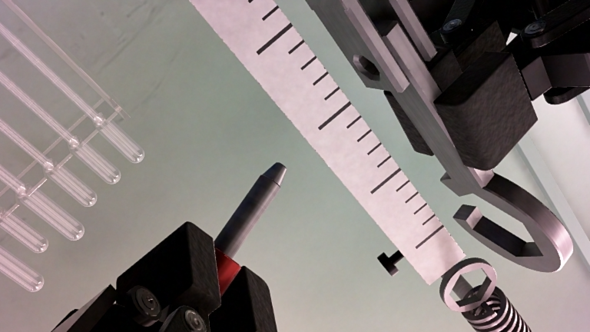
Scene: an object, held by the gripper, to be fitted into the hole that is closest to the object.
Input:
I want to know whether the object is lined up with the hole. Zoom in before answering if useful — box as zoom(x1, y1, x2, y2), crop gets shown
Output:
zoom(200, 10, 480, 290)
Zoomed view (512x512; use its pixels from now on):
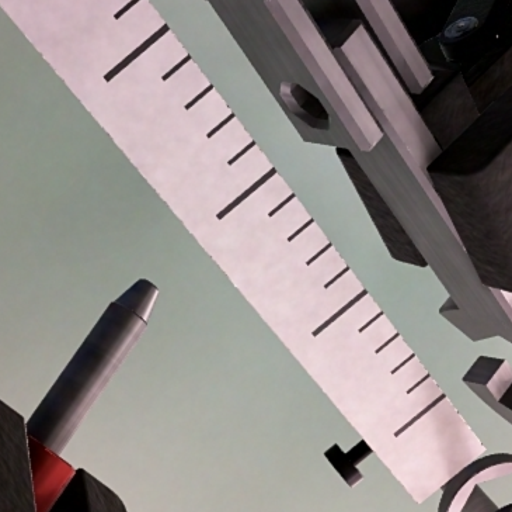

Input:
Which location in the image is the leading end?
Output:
x=150, y=284

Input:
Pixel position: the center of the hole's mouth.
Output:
x=305, y=105

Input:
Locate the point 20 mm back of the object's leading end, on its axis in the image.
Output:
x=48, y=431

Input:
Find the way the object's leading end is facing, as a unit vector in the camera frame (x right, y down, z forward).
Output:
[0.56, -0.80, 0.21]

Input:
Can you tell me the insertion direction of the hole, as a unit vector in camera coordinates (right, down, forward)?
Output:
[0.65, -0.72, 0.24]

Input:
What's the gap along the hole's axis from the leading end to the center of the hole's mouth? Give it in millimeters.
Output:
24.8 mm

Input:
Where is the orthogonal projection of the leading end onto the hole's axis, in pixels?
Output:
x=160, y=267

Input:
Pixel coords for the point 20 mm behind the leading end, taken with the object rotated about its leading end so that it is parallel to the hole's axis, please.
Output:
x=31, y=417

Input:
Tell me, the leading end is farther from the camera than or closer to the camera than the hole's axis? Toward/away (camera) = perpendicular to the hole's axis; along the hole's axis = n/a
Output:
Farther

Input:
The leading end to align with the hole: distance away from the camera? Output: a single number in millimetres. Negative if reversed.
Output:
-8.8

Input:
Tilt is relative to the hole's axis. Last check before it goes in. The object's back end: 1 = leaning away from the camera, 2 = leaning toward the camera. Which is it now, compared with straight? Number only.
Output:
1

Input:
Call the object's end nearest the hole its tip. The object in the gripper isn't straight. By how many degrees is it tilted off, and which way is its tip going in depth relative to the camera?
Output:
2°, tip toward the camera

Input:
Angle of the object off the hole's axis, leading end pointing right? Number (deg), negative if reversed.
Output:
-7
